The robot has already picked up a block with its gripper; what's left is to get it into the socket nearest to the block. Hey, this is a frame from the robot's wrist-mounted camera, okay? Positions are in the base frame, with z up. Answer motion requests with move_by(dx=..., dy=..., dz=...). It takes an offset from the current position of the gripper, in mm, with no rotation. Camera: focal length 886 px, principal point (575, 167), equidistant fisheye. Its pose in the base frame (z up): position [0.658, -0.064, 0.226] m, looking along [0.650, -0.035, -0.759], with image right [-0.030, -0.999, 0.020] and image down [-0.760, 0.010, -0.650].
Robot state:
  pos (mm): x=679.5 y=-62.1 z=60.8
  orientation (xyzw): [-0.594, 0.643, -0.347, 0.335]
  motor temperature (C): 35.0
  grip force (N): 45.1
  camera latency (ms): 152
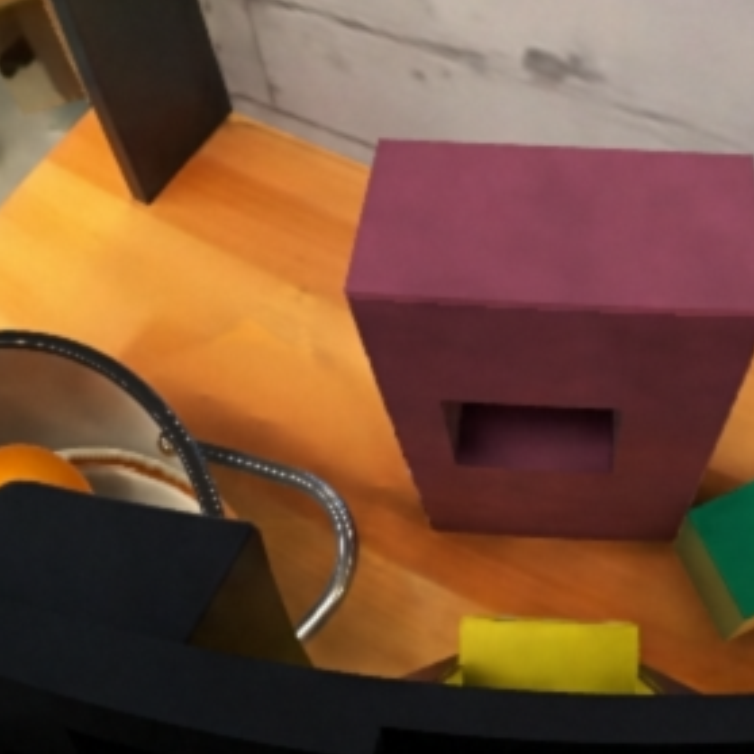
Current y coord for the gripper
-62.1
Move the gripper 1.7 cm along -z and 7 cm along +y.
move_by(dx=0.0, dy=70.0, dz=-17.0)
